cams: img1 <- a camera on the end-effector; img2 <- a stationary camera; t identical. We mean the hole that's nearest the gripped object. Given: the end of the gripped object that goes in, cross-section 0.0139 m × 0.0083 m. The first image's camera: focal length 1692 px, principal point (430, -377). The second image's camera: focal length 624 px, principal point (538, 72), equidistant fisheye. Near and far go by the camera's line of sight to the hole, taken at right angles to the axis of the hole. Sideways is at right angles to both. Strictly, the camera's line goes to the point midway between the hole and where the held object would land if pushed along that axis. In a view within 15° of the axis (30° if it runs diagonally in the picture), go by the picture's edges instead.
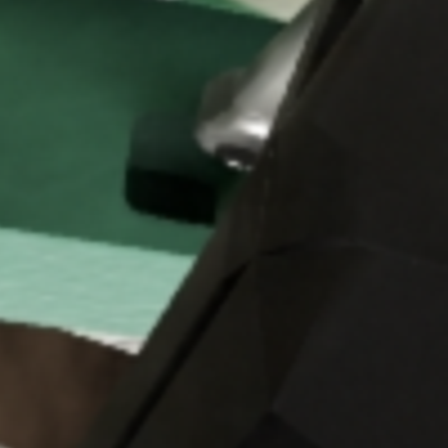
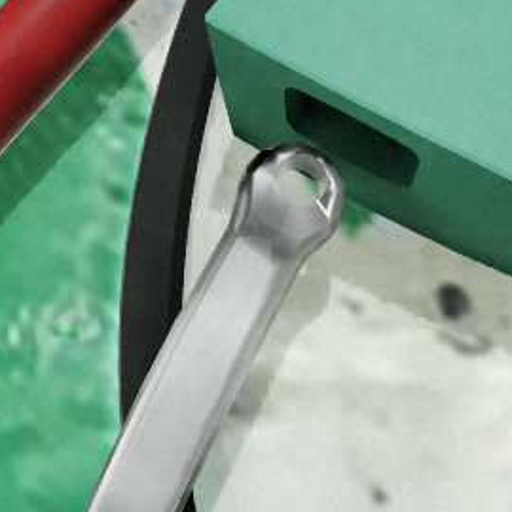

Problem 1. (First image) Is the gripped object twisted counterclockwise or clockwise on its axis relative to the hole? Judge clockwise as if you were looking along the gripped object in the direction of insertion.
Clockwise
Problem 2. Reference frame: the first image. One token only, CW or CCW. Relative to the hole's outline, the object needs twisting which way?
CCW
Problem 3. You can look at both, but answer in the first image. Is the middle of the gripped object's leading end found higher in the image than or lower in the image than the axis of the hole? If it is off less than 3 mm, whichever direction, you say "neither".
Higher
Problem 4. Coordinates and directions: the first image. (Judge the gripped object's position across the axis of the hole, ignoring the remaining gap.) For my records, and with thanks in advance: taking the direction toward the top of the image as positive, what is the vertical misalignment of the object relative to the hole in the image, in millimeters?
+3.7 mm
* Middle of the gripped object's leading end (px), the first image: (235, 139)
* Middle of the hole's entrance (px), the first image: (201, 169)
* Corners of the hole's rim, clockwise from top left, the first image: (134, 104), (276, 129), (268, 236), (120, 213)
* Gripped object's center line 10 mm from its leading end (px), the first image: (261, 113)
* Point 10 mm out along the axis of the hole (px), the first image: (226, 146)
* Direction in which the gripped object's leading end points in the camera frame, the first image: [-0.41, 0.54, 0.73]
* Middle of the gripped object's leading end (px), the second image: (316, 155)
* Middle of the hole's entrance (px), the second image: (348, 140)
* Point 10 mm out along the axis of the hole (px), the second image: (311, 204)
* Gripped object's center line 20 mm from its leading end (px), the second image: (243, 285)
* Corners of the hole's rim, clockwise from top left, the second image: (283, 79), (423, 153), (408, 192), (287, 128)
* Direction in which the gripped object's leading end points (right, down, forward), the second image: [0.33, -0.75, 0.57]
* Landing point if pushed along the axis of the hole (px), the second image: (325, 140)
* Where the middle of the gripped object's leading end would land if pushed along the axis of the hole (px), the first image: (228, 145)
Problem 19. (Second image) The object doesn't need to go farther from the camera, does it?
No, it doesn't.
